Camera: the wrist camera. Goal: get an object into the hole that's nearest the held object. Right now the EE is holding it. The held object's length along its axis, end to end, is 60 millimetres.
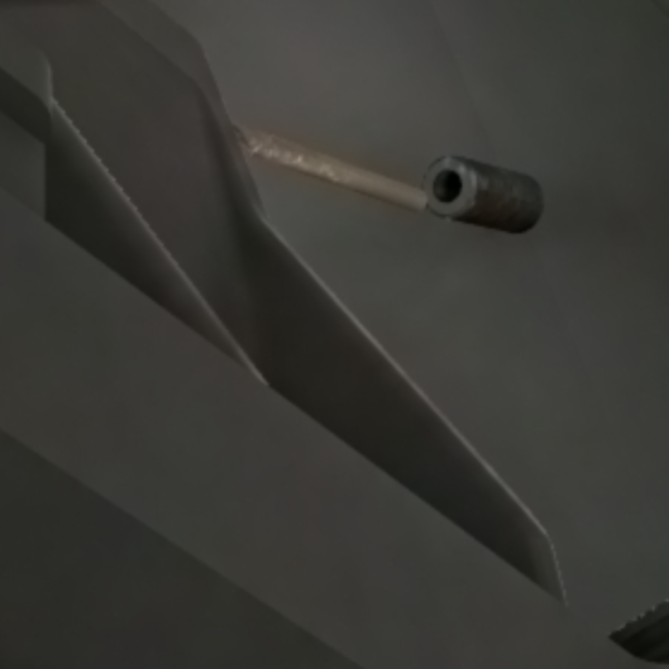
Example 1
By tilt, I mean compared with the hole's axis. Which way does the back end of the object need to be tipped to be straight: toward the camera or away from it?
The back end needs to be tipped away from the camera.

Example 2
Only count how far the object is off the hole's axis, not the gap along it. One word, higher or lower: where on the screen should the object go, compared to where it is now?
higher

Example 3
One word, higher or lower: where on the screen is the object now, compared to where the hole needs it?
lower

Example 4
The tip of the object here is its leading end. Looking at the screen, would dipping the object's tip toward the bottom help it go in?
No

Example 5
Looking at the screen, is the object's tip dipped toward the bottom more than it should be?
Yes
